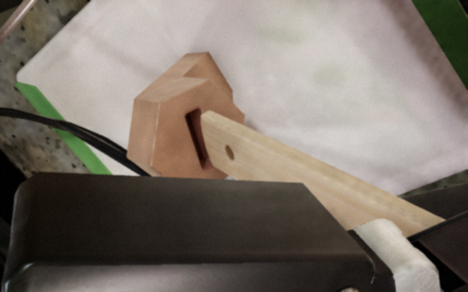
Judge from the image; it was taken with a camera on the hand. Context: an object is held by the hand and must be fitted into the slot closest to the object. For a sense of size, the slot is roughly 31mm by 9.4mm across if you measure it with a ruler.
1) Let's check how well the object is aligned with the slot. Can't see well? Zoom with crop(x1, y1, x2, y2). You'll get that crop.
crop(110, 10, 350, 250)
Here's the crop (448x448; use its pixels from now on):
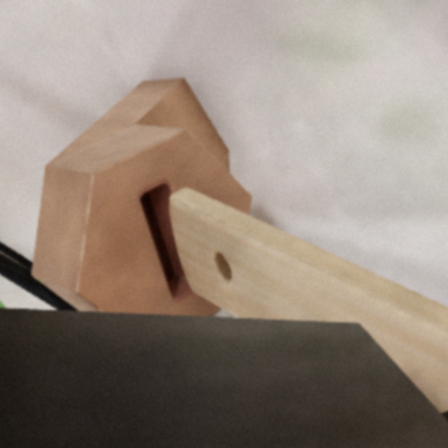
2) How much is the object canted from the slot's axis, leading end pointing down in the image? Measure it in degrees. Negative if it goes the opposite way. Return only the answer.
-8
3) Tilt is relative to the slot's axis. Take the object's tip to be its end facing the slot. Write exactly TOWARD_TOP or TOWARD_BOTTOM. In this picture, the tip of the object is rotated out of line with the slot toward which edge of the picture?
TOWARD_TOP
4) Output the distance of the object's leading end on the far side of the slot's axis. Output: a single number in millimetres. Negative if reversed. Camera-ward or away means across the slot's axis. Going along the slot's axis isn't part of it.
-6
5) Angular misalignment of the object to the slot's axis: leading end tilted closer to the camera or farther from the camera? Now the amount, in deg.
Farther, 1°
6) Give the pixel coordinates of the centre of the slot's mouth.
(170, 241)
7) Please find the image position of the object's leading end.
(183, 236)
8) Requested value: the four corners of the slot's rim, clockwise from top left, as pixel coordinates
(138, 195), (167, 181), (200, 284), (173, 300)
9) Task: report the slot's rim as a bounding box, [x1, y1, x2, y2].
[138, 181, 200, 300]
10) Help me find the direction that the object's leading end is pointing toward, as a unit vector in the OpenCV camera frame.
[-0.55, -0.28, 0.78]
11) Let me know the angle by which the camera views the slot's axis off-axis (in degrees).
35°
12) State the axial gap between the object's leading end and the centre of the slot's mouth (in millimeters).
14 mm
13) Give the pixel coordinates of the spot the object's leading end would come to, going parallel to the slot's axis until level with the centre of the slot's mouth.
(152, 229)
